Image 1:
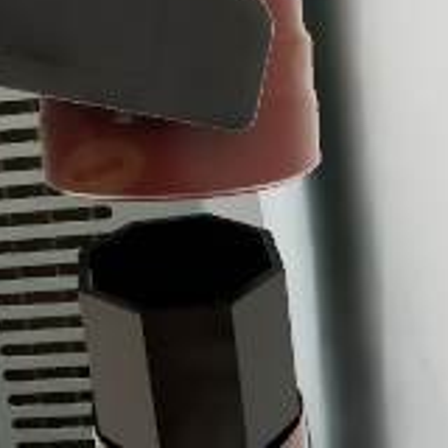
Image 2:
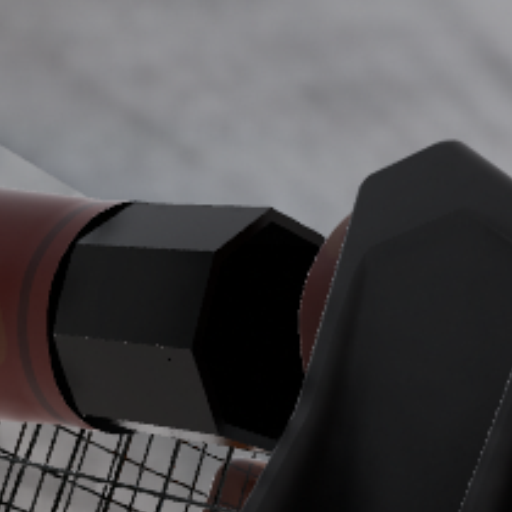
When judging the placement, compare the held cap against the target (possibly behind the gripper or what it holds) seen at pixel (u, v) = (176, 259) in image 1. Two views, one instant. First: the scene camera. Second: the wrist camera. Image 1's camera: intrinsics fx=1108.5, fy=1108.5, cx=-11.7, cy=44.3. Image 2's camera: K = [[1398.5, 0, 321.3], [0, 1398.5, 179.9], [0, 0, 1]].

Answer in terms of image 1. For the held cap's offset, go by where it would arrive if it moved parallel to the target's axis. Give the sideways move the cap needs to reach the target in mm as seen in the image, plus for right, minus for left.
-1.7 mm
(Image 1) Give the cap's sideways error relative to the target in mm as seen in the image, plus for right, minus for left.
+1.7 mm
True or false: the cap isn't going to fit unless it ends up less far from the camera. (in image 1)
False
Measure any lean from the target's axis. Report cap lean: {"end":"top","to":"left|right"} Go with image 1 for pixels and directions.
{"end":"top","to":"right"}
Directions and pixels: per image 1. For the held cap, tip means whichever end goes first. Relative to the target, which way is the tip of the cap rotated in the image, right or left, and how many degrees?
Left, 2 degrees
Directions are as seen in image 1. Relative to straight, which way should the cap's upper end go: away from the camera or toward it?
Its upper end should go toward the camera.
